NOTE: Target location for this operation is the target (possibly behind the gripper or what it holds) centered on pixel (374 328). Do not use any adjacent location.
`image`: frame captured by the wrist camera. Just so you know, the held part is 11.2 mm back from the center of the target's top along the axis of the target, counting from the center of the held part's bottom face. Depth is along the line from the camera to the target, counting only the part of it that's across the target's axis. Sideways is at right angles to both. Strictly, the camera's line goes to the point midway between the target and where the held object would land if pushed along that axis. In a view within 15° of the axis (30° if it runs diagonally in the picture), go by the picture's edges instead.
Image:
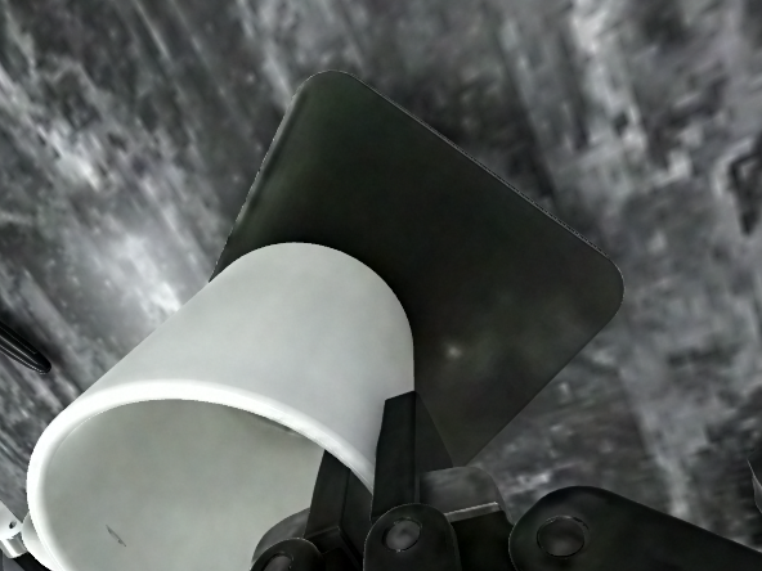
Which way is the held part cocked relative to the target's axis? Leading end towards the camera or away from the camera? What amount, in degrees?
0°
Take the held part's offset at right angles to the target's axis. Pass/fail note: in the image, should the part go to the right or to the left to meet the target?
To the right
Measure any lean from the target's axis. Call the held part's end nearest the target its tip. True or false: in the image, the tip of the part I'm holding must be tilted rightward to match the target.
True
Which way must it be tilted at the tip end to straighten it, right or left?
right
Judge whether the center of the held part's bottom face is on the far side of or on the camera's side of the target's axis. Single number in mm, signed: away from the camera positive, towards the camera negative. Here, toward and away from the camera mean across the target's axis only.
17.1
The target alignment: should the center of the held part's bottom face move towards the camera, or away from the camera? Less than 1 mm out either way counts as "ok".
Towards
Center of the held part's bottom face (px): [304, 349]
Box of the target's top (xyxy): [170, 46, 650, 517]
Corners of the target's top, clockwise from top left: [312, 46], [650, 284], [416, 517], [170, 361]
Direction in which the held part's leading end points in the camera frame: [0.13, -0.51, 0.85]
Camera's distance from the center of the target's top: 18.8 cm
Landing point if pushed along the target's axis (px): [312, 338]
